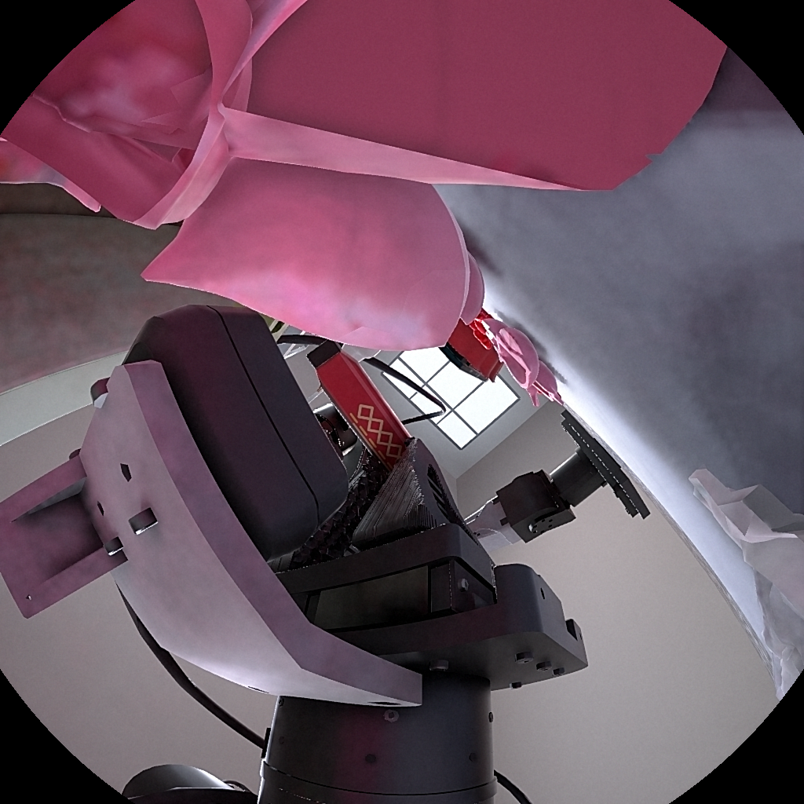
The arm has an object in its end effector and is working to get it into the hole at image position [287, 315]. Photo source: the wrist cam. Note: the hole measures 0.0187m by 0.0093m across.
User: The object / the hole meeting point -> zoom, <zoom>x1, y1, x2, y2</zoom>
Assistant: <zoom>220, 220, 490, 490</zoom>
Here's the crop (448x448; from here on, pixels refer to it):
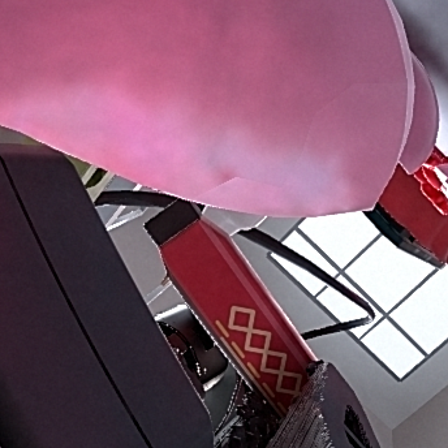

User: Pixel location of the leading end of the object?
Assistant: (164, 208)

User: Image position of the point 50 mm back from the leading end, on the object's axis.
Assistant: (275, 361)

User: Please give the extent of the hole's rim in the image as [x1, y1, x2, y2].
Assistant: [80, 127, 142, 190]

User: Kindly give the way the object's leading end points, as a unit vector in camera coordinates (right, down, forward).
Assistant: [-0.55, -0.79, -0.27]

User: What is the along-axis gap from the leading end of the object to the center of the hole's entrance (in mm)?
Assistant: 16.0 mm

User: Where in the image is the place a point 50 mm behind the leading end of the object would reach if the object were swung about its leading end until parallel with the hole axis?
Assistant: (308, 340)

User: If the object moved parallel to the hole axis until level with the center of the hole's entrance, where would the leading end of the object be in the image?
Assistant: (120, 166)

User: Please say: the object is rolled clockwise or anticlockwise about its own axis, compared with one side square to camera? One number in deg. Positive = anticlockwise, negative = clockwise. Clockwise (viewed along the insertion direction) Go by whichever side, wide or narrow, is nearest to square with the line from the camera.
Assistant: +12

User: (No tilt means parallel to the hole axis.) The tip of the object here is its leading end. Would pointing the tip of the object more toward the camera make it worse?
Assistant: Yes

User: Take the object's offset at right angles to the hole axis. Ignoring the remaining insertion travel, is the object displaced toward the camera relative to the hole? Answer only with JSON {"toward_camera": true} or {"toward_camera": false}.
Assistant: {"toward_camera": false}

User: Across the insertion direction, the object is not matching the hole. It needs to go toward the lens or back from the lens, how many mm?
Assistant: Toward the lens, 12.3 mm.

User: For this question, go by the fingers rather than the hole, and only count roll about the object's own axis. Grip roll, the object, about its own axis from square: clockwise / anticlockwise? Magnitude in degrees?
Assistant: clockwise, 15 deg

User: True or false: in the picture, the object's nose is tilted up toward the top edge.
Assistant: True

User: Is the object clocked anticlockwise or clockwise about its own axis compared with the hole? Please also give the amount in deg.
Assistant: clockwise, 10 deg
